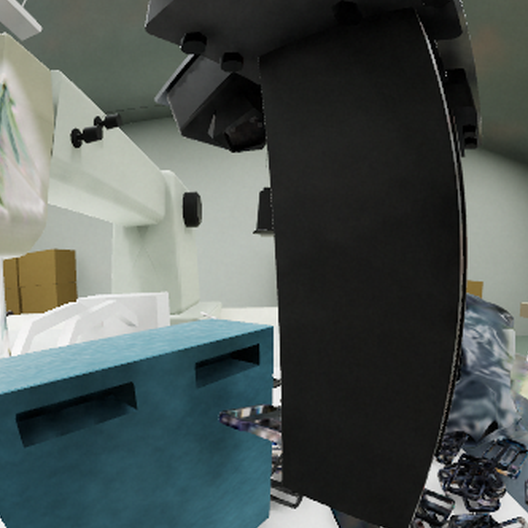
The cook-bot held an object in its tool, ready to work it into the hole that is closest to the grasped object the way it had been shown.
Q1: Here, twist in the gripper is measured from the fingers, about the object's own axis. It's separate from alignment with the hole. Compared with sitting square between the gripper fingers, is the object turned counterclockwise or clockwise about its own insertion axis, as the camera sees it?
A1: Clockwise
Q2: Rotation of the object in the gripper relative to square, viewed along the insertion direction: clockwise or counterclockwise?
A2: Clockwise
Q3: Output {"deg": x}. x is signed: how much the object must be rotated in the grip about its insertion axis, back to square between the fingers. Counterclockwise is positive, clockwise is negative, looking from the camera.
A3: {"deg": 15}
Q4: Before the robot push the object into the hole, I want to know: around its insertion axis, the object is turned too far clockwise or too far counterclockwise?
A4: Too far clockwise
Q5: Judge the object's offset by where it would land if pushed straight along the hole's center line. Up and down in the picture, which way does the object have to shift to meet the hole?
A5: Up
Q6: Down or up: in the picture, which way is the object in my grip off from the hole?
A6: down
